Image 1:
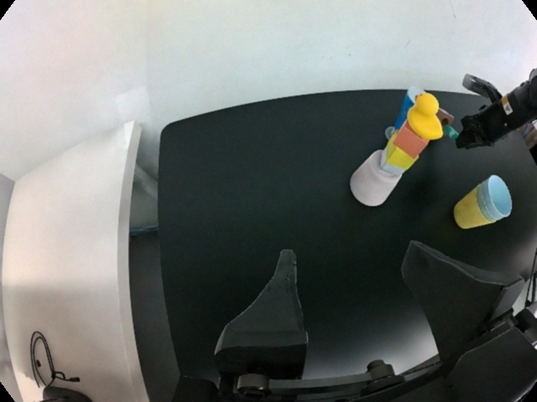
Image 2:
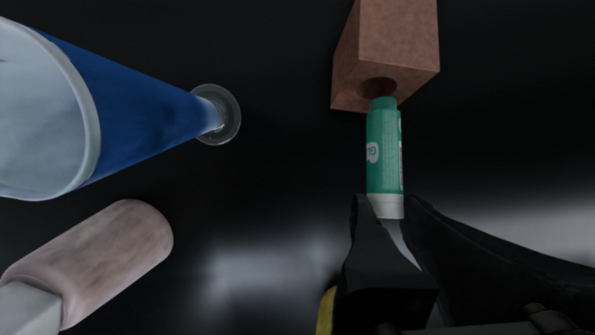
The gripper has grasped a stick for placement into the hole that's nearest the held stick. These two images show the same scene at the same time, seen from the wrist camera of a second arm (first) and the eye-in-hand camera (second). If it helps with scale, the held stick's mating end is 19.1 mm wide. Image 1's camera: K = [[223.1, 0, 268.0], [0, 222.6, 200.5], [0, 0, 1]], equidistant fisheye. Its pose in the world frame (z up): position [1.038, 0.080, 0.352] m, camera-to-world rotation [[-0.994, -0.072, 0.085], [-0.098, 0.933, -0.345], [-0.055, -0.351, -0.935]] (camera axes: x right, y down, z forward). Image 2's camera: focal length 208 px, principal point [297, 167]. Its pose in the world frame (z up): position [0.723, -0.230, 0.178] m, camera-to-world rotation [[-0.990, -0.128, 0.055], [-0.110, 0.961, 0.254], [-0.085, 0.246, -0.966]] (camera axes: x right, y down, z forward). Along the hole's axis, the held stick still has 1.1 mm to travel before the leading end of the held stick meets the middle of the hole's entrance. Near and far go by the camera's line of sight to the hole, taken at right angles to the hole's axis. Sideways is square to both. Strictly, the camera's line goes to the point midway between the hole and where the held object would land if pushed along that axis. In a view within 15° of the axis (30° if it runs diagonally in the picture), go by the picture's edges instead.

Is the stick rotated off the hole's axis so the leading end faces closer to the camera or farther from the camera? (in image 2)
Closer

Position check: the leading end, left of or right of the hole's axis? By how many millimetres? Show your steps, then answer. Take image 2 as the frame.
Leading end at [382, 102], hole at [375, 89]
Gap along the axis ≈ 1.1 mm
Pushed straight in, it lands at [382, 100]
Its miss has a component of 6.9 px right
Scale that way ≈ 1.85 px/mm
Offset = 6.9 / 1.85 = 3.7 mm
=> Right, 3.7 mm

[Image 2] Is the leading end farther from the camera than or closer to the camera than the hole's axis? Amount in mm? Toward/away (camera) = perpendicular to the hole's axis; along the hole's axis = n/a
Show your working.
Image 2: leading end at [382, 102], hole at [375, 89]
Image 1: leading end at [446, 127], hole at [445, 122]
Let g be the gap along the axis, d the offset away from image 2's camera, and s the offset to the right in image 2
s ≈ 3.7 mm
In image 2 it looks 8.0 mm out along the axis: 0.85 g + 0.53 d - 0.01 s = 8.0
In image 1 it looks 8.2 mm across the axis (down is positive): 0.79 d - 0.62 s = 8.2
Solving: g = 1.2 mm, d = 13.3 mm
=> Farther, 13.3 mm

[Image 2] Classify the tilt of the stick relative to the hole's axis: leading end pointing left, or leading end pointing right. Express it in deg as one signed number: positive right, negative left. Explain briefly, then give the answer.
Leading end at [382, 102]
50 mm back along its center line: [384, 184]
If it were straight, that would be at [381, 183]
The difference has a component of 2.4 px right
At about 1.91 px/mm, that's 2.4 / 1.91 = 1.3 mm
Its back end leans asin(1.3 / 50) = 1° that way, so its leading end points left
=> -1
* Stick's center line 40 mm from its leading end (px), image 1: [455, 137]
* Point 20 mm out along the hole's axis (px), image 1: [449, 126]
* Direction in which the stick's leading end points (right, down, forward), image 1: [0.02, -0.72, 0.69]
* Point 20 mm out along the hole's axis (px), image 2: [375, 122]
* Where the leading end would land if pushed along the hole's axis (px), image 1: [445, 127]

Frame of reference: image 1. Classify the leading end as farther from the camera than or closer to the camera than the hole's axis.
Farther

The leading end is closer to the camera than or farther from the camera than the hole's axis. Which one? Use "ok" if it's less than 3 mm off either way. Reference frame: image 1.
Farther

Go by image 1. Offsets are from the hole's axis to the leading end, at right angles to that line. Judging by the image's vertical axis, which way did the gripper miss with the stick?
Down

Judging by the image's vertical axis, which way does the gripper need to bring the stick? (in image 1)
Up
